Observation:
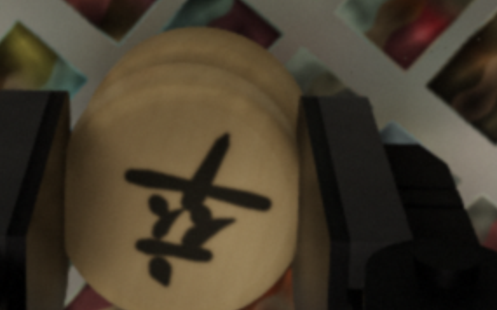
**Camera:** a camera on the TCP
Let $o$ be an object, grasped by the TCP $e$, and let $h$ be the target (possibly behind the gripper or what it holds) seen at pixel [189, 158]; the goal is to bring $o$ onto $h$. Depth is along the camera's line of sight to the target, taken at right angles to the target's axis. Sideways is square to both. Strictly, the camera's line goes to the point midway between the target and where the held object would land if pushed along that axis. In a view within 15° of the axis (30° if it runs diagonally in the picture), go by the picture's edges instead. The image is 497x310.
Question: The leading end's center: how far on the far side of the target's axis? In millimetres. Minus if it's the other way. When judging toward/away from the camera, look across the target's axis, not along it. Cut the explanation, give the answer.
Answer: 0
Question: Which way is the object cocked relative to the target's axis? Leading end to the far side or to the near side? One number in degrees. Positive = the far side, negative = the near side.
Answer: 7
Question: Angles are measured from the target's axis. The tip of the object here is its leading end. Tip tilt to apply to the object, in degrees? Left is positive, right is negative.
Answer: -8°
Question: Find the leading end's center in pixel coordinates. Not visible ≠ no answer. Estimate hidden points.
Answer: (182, 176)
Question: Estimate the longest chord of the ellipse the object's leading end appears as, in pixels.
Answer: 241 px
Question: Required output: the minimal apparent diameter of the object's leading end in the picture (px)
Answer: 228 px
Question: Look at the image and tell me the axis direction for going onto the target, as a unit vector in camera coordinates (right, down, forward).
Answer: [0.14, -0.22, 0.97]
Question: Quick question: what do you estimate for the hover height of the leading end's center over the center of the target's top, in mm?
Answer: 6 mm
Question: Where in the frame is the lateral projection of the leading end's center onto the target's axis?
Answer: (179, 178)
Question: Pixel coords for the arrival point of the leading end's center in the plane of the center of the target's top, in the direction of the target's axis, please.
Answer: (192, 156)
